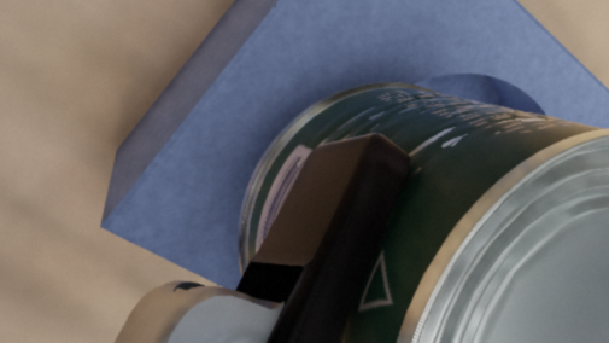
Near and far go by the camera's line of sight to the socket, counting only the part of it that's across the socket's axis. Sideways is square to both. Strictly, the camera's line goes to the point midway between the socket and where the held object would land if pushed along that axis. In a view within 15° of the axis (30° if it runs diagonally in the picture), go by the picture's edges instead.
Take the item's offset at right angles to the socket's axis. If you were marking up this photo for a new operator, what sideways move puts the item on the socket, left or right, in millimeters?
Right, 17 mm
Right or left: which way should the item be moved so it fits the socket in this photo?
right
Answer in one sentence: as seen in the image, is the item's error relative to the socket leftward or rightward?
Its error is leftward.
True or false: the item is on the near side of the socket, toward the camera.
True
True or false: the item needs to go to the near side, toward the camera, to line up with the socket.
False
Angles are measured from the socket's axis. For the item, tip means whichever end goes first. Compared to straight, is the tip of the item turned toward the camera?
No
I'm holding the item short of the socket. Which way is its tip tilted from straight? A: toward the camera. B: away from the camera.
B
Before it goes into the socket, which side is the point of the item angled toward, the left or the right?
It's angled toward the left.
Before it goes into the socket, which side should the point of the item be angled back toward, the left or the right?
It should be angled back toward the right.
